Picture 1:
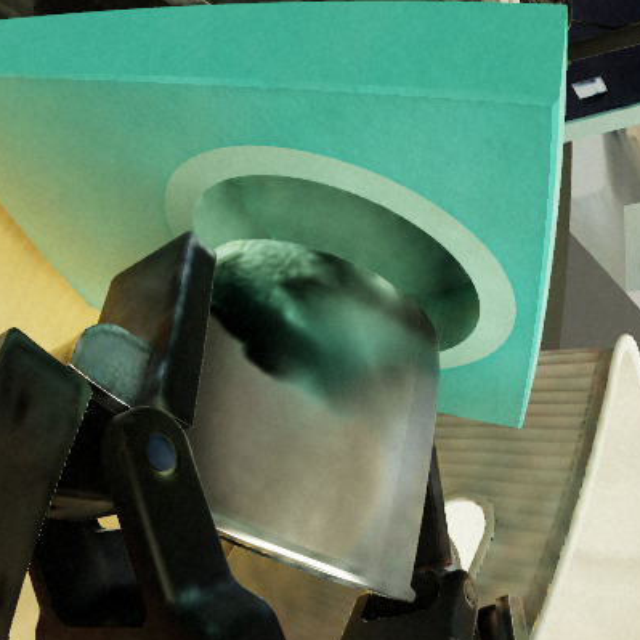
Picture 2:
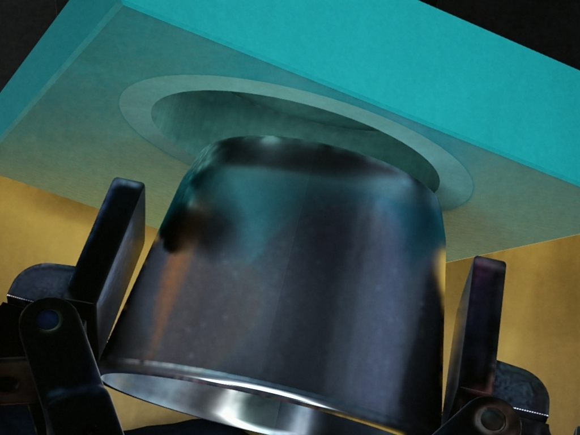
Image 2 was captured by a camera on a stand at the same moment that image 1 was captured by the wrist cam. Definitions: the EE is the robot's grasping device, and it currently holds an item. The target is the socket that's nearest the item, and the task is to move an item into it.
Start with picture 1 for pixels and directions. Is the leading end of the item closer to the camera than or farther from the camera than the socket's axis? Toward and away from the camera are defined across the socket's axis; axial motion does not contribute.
farther
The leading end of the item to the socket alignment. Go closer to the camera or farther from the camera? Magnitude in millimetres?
closer, 10 mm
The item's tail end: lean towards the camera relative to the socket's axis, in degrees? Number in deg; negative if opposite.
0
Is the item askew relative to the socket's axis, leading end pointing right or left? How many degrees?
left, 1°
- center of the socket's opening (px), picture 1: (329, 280)
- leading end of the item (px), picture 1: (319, 309)
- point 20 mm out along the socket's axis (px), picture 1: (293, 359)
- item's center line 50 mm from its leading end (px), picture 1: (229, 510)
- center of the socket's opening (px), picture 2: (294, 152)
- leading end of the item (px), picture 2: (320, 179)
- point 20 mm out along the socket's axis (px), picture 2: (272, 235)
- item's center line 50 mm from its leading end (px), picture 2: (271, 391)
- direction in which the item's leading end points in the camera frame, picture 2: [0.22, -0.94, 0.26]
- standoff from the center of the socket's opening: 3 mm
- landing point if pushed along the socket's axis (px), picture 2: (323, 168)
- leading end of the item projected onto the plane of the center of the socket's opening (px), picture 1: (323, 299)
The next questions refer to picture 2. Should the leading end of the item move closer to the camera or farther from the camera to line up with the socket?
closer
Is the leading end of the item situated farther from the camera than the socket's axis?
yes
